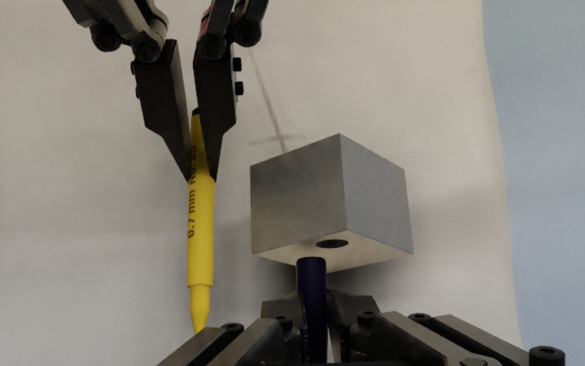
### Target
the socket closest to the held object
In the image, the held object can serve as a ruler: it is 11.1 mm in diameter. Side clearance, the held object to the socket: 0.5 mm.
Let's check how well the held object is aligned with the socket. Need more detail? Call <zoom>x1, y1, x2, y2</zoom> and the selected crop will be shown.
<zoom>230, 206, 390, 366</zoom>
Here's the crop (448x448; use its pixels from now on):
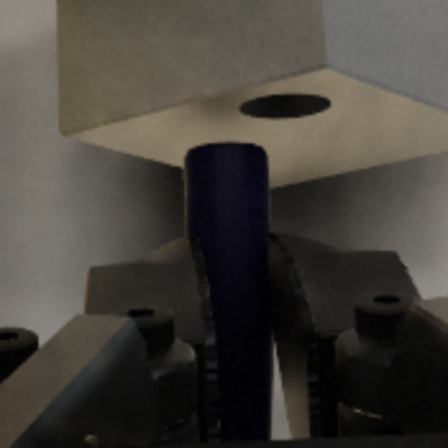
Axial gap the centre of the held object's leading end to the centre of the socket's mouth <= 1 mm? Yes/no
no
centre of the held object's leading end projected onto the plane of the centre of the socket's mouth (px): [223, 115]
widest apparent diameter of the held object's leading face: 85 px
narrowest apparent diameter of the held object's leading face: 19 px
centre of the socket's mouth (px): [285, 106]
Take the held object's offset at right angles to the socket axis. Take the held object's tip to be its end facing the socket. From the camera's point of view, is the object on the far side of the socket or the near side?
The far side
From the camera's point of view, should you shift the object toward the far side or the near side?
The near side
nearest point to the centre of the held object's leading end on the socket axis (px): [287, 142]
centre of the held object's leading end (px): [225, 151]
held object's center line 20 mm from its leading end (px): [231, 305]
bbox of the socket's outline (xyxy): [239, 93, 331, 119]
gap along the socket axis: 4.9 mm
